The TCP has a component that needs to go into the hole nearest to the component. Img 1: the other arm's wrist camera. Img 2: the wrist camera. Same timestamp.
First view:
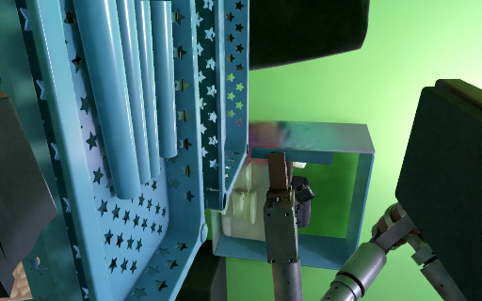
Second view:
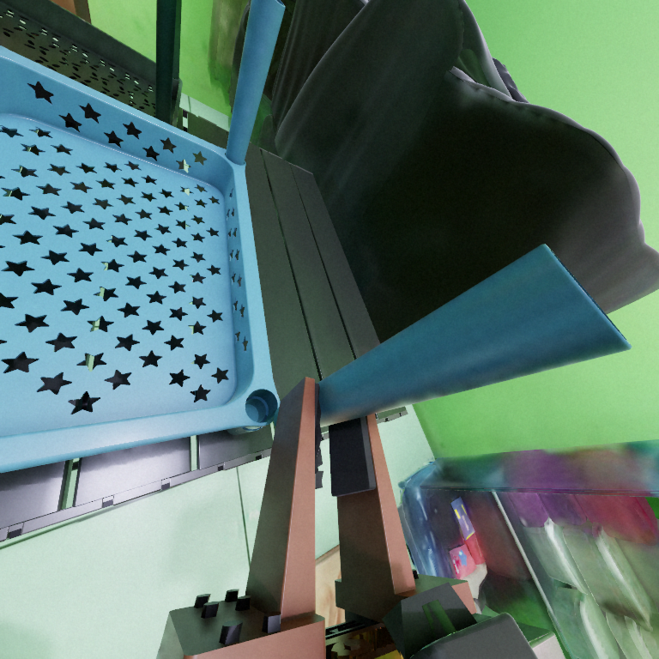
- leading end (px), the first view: (251, 152)
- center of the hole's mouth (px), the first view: (247, 149)
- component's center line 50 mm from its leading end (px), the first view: (281, 154)
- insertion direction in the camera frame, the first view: [-0.98, -0.07, 0.16]
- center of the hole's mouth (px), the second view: (262, 405)
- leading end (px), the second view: (287, 419)
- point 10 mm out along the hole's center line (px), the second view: (267, 401)
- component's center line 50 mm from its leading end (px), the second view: (333, 399)
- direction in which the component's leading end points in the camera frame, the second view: [-0.53, 0.46, 0.71]
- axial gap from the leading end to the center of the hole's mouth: 4.8 mm
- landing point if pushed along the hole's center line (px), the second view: (284, 420)
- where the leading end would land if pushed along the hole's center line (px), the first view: (248, 152)

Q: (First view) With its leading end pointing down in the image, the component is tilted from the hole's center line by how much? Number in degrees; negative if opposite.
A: 0

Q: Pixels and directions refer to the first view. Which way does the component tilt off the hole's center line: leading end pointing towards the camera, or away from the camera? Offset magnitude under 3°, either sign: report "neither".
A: neither

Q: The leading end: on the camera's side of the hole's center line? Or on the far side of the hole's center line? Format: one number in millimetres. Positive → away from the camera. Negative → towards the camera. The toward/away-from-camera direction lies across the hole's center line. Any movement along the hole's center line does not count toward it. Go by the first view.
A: +15.5

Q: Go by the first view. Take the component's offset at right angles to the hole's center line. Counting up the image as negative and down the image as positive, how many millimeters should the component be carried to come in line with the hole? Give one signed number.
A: -5.5 mm

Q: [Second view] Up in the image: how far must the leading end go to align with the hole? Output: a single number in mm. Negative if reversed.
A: +14.4

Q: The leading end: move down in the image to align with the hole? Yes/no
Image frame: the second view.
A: no
